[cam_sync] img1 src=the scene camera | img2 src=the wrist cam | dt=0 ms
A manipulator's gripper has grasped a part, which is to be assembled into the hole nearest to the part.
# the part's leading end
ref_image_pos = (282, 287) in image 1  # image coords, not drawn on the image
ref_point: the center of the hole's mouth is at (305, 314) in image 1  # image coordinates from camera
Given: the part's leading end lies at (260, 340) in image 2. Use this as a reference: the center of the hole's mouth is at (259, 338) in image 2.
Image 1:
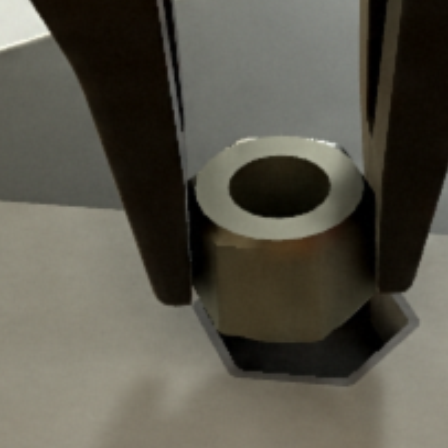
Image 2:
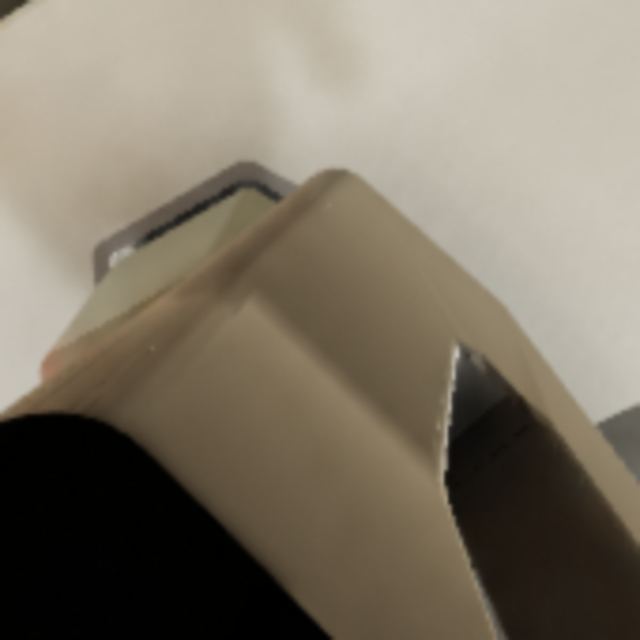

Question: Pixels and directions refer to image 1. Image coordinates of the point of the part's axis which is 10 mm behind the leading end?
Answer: (280, 211)
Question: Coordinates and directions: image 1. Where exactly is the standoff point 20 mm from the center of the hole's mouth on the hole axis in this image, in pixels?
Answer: (304, 158)
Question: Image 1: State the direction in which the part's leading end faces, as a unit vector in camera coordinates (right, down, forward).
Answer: [-0.01, 0.81, 0.58]
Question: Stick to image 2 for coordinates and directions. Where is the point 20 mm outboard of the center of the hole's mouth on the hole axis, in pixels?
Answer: (183, 548)
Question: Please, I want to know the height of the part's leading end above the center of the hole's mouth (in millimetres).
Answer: 4.6
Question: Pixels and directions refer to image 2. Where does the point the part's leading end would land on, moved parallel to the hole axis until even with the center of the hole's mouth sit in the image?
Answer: (273, 304)
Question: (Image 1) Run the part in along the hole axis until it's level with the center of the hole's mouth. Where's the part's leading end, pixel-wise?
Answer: (283, 321)
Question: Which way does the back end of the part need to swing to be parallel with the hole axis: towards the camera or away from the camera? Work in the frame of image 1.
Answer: away
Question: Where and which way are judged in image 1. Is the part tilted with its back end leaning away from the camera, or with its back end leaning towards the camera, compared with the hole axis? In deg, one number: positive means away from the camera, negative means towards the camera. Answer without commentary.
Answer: -2
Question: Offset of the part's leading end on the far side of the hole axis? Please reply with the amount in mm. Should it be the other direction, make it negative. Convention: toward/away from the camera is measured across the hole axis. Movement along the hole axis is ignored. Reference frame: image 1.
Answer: -1.2
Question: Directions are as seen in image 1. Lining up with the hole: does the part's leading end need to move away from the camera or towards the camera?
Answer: away
